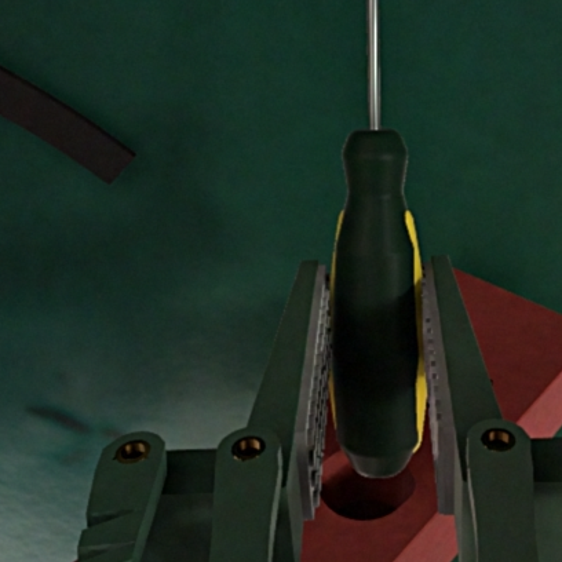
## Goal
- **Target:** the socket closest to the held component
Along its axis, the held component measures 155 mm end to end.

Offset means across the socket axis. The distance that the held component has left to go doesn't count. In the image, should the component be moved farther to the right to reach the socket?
No
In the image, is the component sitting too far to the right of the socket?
Yes
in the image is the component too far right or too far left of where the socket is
too far right
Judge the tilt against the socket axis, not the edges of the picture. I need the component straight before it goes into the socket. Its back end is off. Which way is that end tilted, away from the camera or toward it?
Away from the camera.
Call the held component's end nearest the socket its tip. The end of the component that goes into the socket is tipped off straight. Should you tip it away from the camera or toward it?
away
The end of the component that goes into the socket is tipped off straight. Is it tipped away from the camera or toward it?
toward
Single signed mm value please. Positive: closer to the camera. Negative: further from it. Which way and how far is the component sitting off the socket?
-2
